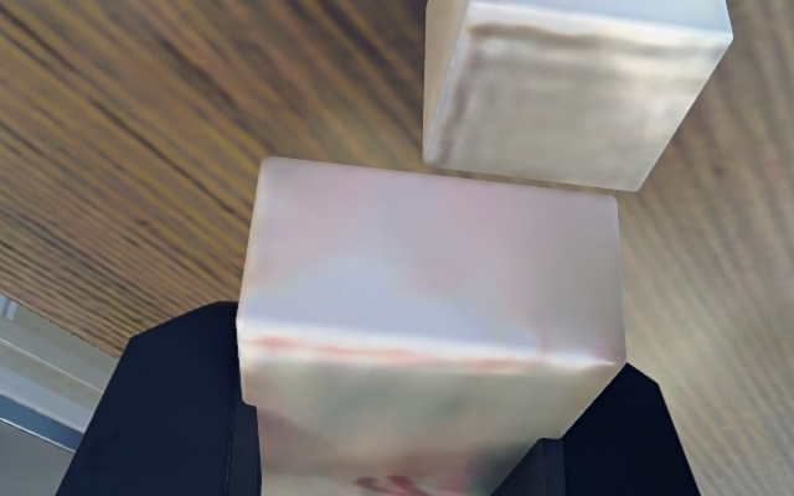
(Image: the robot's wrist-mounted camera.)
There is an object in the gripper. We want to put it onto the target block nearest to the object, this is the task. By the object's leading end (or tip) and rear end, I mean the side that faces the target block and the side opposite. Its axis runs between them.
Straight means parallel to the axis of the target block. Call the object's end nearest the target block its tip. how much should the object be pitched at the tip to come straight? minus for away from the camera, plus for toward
-4°

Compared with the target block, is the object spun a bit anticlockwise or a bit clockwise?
anticlockwise

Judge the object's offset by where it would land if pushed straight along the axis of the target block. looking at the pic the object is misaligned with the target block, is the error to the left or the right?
to the left

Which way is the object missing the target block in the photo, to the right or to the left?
It's missing it to the left.

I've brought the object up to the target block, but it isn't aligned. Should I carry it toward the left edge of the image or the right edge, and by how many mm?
The right edge, 18 mm

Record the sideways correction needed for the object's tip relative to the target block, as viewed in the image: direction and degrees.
Left, 2°

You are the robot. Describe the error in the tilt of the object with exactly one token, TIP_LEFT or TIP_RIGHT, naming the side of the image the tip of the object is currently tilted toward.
TIP_RIGHT

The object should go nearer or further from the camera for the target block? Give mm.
Nearer, 5 mm.
